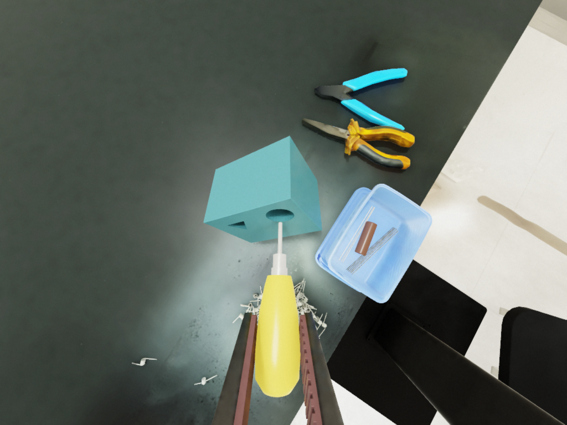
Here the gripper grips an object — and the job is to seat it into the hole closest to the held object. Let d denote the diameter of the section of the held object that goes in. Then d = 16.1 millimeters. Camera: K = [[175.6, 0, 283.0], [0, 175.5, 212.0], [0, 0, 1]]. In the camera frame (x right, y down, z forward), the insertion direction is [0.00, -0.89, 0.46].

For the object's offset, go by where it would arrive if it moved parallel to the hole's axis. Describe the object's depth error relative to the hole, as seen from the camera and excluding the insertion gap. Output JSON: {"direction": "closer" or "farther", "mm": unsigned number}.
{"direction": "farther", "mm": 7.9}

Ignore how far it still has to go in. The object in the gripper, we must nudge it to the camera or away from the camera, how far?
To the camera, 7.9 mm.

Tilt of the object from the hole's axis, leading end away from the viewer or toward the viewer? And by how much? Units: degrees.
2.8 degrees toward

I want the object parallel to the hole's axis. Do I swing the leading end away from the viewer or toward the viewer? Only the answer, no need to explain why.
away
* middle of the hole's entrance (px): [280, 215]
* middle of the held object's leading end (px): [280, 222]
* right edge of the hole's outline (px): [294, 216]
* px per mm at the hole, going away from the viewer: 0.6
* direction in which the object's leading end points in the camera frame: [0.01, -0.91, 0.41]
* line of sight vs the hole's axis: 64.0 degrees
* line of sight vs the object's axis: 69.0 degrees
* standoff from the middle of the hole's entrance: 2.1 mm
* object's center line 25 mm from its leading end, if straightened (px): [279, 255]
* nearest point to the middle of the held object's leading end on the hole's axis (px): [280, 218]
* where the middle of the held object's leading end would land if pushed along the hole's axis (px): [280, 220]
